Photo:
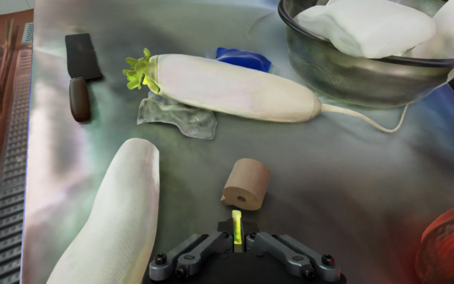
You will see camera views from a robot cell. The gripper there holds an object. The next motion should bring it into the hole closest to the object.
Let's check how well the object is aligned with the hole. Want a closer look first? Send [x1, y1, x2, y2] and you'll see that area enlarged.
[190, 160, 290, 260]
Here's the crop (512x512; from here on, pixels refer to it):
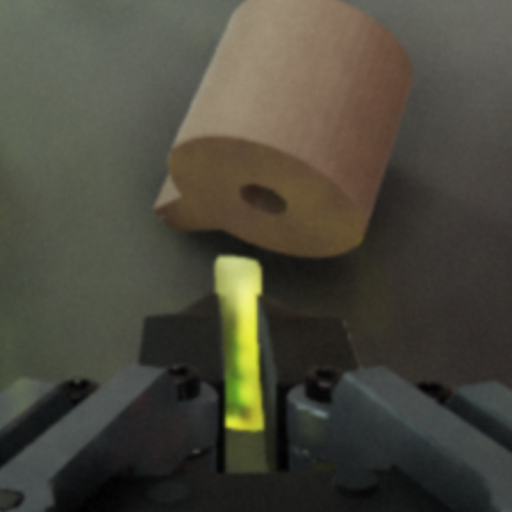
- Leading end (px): [236, 256]
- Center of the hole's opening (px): [263, 199]
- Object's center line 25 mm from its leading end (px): [239, 400]
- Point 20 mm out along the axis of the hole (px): [228, 289]
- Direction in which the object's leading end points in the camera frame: [0.00, -0.87, 0.49]
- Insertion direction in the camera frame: [0.37, -0.69, 0.62]
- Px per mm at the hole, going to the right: 5.1
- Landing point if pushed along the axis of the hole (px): [265, 183]
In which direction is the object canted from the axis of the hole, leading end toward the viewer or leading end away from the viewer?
Toward
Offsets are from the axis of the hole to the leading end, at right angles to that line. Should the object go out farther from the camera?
Yes
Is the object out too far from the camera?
No
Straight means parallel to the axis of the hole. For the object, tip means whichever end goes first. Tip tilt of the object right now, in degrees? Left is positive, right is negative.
+23°
